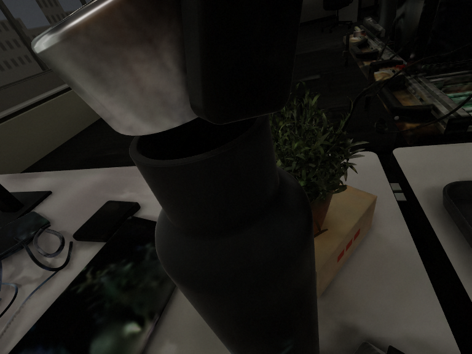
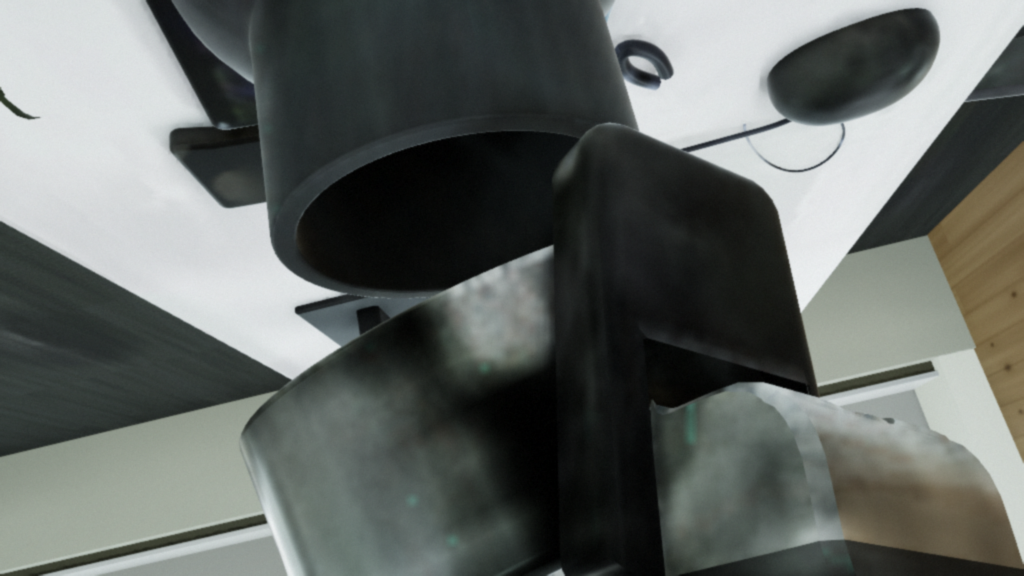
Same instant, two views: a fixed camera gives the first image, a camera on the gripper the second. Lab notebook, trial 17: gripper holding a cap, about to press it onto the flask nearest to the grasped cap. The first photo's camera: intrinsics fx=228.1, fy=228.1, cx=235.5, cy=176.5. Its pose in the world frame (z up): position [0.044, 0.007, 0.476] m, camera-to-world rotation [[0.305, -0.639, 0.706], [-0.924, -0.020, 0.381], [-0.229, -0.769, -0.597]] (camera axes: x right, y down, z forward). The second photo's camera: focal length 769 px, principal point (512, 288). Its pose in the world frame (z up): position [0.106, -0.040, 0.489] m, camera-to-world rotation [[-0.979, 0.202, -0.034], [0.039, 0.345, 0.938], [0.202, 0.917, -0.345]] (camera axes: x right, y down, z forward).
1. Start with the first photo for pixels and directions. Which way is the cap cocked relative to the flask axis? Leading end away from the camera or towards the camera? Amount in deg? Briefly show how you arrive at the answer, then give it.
If it were straight, the cap would be seen about 80° from end-on
It's seen about 72° from end-on
Its rear end leans 80 - 72 = 8° towards the camera, so its leading end points away from the camera
Final answer: 8° away
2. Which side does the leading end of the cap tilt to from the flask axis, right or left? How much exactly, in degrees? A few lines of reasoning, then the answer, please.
Leading end at (191, 69)
10 mm back along its center line: (171, 34)
If it were straight, that would be at (178, 30)
The difference has a component of 7.9 px left
At about 3.75 px/mm, that's 7.9 / 3.75 = 2.1 mm
Its rear end leans asin(2.1 / 10) = 12° that way, so its leading end points right
Final answer: 12° right
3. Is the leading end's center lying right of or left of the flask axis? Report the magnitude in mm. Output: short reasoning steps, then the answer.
Leading end at (191, 69), flask at (197, 123)
Gap along the axis ≈ 16.7 mm
Pushed straight on, it lands at (208, 120)
Its miss has a component of 11.1 px right
Scale that way ≈ 2.94 px/mm
Offset = 11.1 / 2.94 = 3.8 mm
Final answer: 3.8 mm right
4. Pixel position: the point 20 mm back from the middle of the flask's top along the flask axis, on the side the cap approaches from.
(174, 60)
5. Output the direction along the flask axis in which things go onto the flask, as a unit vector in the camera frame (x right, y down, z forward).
[0.23, 0.77, 0.60]
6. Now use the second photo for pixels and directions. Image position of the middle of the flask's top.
(467, 226)
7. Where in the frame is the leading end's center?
(479, 343)
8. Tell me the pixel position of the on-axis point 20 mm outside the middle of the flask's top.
(497, 376)
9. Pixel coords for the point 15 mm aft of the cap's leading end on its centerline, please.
(536, 463)
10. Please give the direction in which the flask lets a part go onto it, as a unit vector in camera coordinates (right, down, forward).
[-0.20, -0.92, 0.35]
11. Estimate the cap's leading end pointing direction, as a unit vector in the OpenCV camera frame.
[-0.43, -0.87, 0.23]
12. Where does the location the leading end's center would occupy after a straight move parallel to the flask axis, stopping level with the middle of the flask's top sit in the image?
(454, 216)
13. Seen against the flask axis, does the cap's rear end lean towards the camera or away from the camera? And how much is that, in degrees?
6° away
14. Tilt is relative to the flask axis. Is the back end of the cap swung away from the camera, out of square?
Yes
